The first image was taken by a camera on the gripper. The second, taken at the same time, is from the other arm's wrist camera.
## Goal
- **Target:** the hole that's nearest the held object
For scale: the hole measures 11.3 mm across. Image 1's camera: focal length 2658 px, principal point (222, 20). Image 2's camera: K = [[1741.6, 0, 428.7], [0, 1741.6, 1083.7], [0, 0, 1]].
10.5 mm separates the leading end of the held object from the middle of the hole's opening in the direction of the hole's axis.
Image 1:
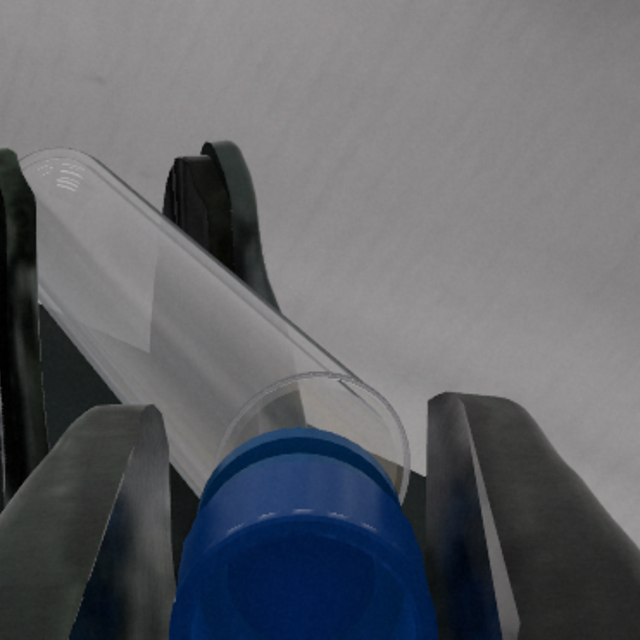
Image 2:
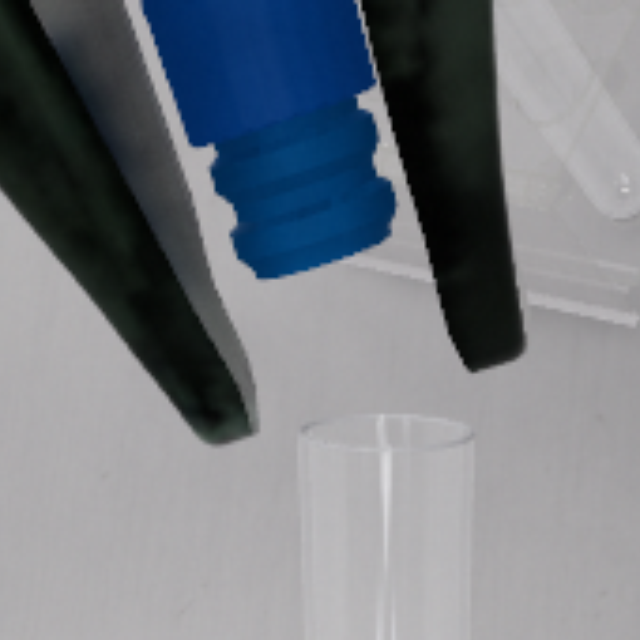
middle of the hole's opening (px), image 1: (312, 473)
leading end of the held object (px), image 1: (299, 515)
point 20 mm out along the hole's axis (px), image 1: (429, 592)
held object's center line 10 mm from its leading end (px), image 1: (301, 588)
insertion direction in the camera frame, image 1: [-0.27, -0.14, 0.95]
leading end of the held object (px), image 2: (324, 256)
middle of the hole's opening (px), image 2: (385, 430)
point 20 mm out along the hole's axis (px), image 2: (383, 91)
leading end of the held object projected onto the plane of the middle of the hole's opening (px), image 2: (328, 425)
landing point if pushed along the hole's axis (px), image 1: (245, 456)
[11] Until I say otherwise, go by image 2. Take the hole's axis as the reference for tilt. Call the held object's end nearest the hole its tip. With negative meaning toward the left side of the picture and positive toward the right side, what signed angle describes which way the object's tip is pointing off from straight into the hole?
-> +16°
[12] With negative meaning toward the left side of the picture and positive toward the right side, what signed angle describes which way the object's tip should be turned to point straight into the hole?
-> -16°
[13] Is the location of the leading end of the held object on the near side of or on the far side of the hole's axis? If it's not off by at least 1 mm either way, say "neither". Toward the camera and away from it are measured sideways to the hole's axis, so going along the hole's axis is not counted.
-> far side
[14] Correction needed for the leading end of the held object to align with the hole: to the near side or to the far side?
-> near side
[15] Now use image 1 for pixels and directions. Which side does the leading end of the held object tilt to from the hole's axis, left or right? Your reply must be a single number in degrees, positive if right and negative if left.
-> 16
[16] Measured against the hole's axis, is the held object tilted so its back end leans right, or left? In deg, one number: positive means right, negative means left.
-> -16
